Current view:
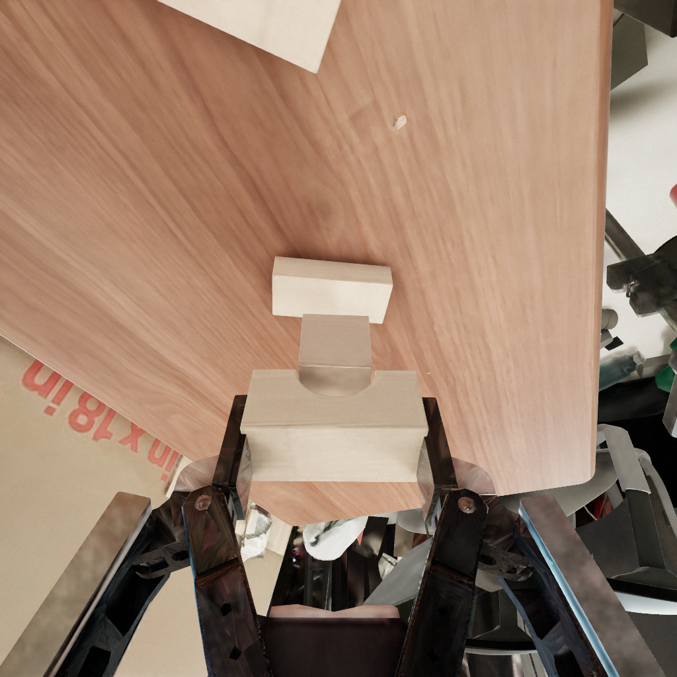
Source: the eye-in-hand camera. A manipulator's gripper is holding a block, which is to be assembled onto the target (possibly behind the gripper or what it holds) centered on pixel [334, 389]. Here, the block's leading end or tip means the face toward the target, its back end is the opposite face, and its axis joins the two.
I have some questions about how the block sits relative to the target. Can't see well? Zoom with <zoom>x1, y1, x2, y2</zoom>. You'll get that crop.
<zoom>200, 260, 480, 540</zoom>
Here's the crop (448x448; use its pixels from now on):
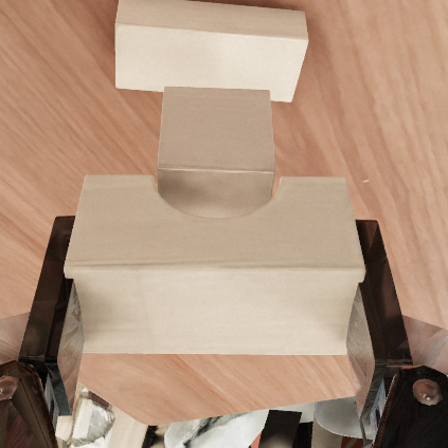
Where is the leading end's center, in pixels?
(215, 218)
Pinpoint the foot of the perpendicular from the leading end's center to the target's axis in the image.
(213, 229)
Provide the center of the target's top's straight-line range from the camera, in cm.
17.7 cm
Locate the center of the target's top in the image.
(214, 207)
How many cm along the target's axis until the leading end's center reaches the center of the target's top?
0.67 cm
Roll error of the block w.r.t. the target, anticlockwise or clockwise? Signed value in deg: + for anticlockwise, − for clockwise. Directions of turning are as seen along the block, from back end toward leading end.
1
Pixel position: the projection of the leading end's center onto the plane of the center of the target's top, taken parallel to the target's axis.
(215, 196)
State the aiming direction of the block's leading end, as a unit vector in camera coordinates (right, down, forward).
[0.00, -0.60, 0.80]
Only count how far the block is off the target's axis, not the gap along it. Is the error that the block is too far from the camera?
No
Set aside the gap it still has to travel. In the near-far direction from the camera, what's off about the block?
It's too near the camera.
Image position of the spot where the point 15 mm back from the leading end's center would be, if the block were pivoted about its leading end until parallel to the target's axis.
(214, 272)
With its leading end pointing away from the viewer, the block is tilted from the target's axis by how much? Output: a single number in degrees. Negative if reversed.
11
